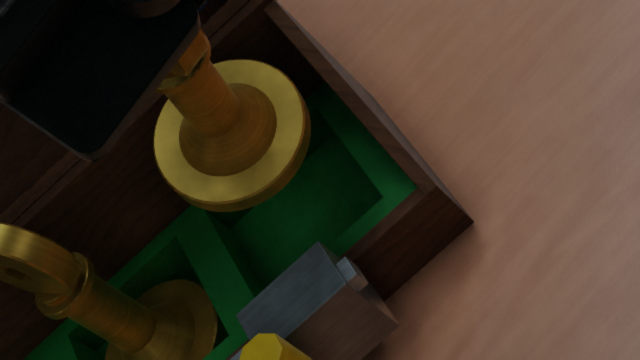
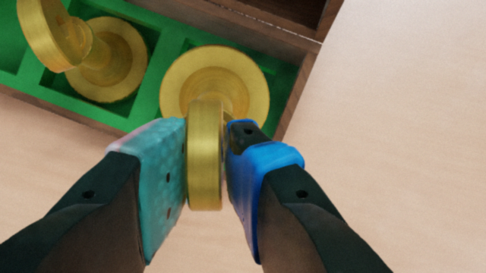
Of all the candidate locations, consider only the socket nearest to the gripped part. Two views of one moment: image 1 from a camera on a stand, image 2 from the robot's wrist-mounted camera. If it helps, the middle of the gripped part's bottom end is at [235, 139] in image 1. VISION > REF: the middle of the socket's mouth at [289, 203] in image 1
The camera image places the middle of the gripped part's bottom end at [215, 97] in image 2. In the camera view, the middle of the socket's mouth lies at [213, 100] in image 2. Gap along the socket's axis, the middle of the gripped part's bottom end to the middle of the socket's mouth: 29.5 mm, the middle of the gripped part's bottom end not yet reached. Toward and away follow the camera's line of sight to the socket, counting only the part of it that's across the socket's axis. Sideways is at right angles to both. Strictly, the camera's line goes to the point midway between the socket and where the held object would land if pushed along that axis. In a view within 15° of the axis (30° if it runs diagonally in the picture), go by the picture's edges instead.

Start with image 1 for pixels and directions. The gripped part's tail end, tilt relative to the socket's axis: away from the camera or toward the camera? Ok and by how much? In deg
Toward, 19°

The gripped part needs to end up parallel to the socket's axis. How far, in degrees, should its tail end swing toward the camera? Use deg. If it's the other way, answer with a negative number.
-19

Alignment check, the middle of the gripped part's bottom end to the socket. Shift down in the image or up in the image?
Down

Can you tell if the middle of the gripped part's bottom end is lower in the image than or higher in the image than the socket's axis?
Higher

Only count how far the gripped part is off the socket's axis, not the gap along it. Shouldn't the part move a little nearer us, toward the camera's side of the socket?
No

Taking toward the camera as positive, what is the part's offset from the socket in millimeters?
1 mm
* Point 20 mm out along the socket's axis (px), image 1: [245, 167]
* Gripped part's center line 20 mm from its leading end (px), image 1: [208, 103]
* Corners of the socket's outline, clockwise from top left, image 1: [203, 209], [316, 106], [384, 197], [259, 308]
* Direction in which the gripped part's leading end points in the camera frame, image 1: [0.27, 0.40, 0.88]
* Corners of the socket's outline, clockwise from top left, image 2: [185, 36], [277, 71], [241, 164], [149, 128]
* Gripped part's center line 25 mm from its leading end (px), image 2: [212, 116]
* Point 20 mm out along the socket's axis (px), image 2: [208, 95]
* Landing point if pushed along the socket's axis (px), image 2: [221, 104]
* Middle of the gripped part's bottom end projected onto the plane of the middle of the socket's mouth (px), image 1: [300, 194]

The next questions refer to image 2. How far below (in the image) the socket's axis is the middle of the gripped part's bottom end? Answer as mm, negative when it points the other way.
2

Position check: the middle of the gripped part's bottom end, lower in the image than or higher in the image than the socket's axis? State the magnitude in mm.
Lower, 2 mm
